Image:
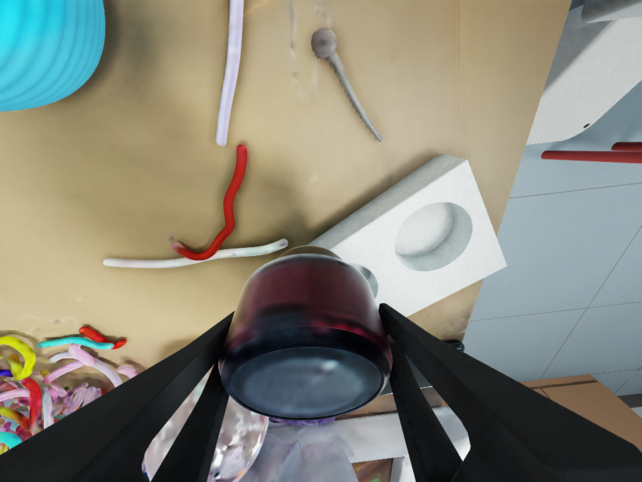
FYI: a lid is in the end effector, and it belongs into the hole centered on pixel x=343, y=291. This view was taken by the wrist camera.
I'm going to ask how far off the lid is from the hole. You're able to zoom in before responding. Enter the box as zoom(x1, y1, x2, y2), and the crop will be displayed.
zoom(110, 70, 450, 410)
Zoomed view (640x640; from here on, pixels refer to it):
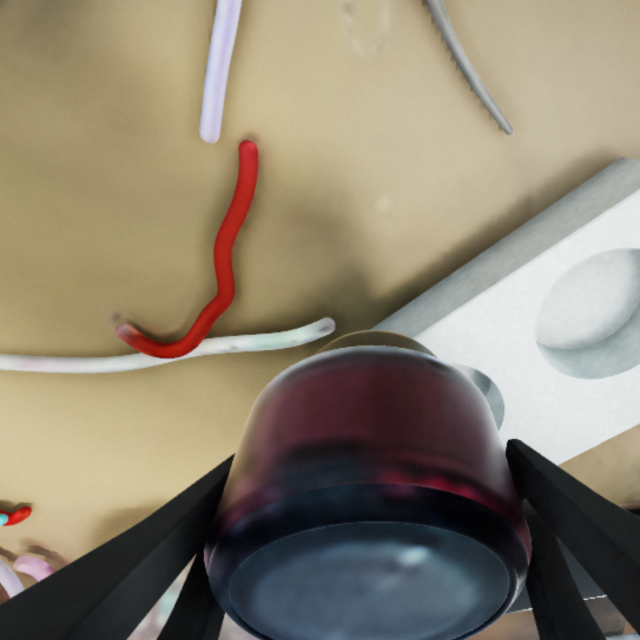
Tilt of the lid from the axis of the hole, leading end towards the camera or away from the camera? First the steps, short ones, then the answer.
Leading end at (375, 384)
50 mm back along its center line: (375, 529)
If it were straight, that would be at (376, 518)
The difference has a component of 10.8 px away from the camera
At about 2.83 px/mm, that's 10.8 / 2.83 = 3.8 mm
Its tail end leans asin(3.8 / 50) = 4° that way, so its leading end points towards the camera
=> towards
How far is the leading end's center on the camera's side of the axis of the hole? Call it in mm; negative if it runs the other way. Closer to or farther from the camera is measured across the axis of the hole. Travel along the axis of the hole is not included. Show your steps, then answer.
Leading end at (375, 384), hole at (440, 417)
Gap along the axis ≈ 19.5 mm
Pushed straight in, it lands at (375, 353)
Its miss has a component of 71.3 px towards the camera
Scale that way ≈ 2.02 px/mm
Offset = 71.3 / 2.02 = 35.3 mm
=> 35.3
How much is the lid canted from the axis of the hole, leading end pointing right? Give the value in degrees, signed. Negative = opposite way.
1
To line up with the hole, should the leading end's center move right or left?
right
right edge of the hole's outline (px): (505, 409)
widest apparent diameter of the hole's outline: 130 px
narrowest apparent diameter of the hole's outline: 101 px
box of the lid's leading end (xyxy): [307, 327, 443, 432]
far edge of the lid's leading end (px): (384, 432)
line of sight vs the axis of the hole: 42°
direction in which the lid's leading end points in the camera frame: [-0.04, -0.54, 0.84]
